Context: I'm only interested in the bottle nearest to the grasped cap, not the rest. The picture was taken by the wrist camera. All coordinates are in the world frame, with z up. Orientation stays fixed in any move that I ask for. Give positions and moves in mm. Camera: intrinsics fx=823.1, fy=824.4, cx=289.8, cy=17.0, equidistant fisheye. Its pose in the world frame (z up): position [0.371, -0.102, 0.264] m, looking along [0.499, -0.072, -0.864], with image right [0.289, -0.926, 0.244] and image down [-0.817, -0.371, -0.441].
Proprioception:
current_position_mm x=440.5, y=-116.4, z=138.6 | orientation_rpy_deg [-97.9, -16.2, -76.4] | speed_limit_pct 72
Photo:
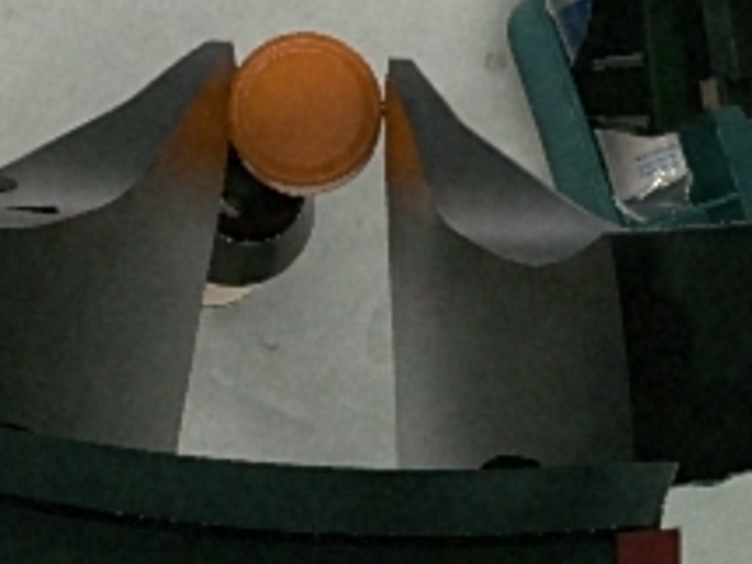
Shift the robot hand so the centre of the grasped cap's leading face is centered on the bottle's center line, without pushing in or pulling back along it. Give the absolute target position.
x=438.7, y=-114.1, z=138.6
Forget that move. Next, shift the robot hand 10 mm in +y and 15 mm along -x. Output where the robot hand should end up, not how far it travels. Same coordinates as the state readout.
x=425.5, y=-106.4, z=138.6
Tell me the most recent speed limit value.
72%
